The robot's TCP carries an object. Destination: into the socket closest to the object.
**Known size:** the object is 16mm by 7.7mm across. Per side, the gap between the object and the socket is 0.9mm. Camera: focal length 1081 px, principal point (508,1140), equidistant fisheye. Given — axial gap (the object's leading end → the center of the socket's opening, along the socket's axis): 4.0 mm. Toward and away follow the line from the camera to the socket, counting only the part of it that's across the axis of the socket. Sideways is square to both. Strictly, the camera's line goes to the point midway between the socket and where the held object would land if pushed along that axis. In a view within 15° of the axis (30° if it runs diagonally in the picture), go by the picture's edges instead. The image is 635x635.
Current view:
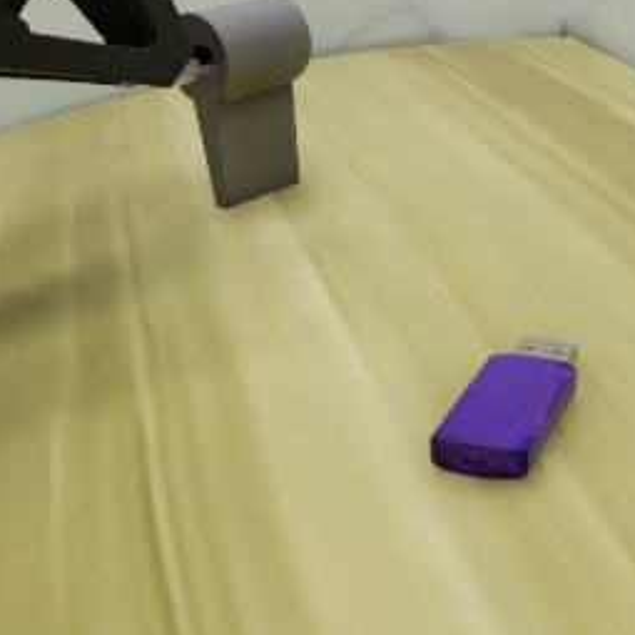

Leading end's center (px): (184,73)
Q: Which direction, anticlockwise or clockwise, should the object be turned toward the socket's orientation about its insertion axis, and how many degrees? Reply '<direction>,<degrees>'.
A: clockwise,15
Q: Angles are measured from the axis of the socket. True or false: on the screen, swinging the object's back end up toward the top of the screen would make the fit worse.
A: True
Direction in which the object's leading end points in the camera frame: [0.61, -0.61, 0.51]
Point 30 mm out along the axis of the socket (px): (103,89)
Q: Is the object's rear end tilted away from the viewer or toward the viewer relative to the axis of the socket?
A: Toward
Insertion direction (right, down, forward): [0.70, -0.67, 0.25]
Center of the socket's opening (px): (196,59)
